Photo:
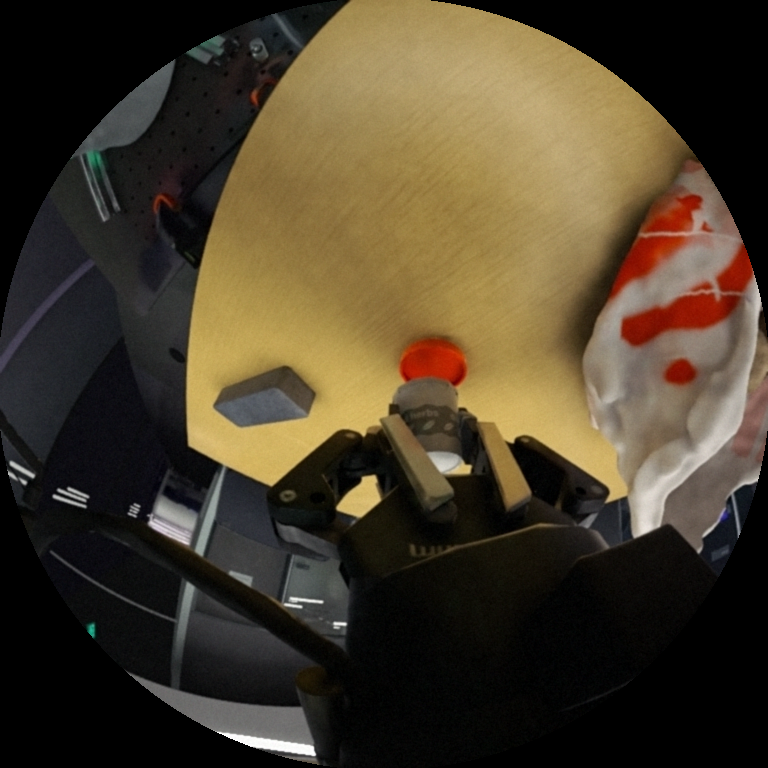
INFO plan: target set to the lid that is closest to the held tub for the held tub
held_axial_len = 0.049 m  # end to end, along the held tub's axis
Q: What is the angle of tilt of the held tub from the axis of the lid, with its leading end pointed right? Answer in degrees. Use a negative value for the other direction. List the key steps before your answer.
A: Leading end at (425, 398)
30 mm back along its center line: (429, 436)
If it were straight, that would be at (422, 437)
The difference has a component of 6.4 px right
At about 1.6 px/mm, that's 6.4 / 1.6 = 4.0 mm
Its rear end leans asin(4.0 / 30) = 8° that way, so its leading end points left
Answer: -8
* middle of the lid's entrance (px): (433, 371)
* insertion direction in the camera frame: [0.14, -0.77, 0.62]
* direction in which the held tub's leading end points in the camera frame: [0.01, -0.75, 0.66]
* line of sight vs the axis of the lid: 48 degrees
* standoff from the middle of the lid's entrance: 27.0 mm
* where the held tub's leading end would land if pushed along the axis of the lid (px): (427, 370)
